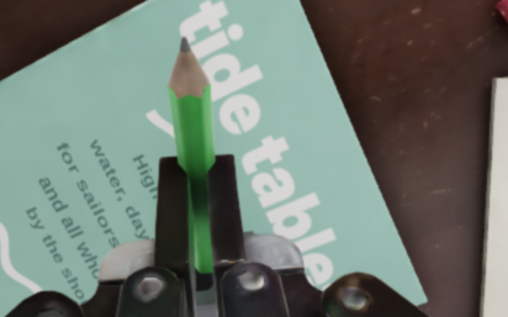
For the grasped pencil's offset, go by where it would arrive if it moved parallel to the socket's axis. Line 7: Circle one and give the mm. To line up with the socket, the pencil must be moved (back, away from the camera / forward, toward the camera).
Forward, toward the camera, 2 mm

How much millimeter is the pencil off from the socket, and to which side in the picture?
3 mm to the right

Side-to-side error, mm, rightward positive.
3 mm

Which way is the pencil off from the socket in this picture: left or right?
right

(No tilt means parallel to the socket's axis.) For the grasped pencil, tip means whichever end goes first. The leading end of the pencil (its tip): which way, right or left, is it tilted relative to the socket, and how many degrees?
Left, 2.2°

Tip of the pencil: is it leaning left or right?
Left.

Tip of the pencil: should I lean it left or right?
Right.

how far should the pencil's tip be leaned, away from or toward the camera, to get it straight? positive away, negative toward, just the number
-20.1°

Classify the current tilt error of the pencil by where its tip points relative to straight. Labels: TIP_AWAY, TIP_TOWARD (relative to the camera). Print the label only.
TIP_AWAY

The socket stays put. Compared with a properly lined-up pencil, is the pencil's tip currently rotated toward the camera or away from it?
The tip is rotated 20.1° away from the camera.
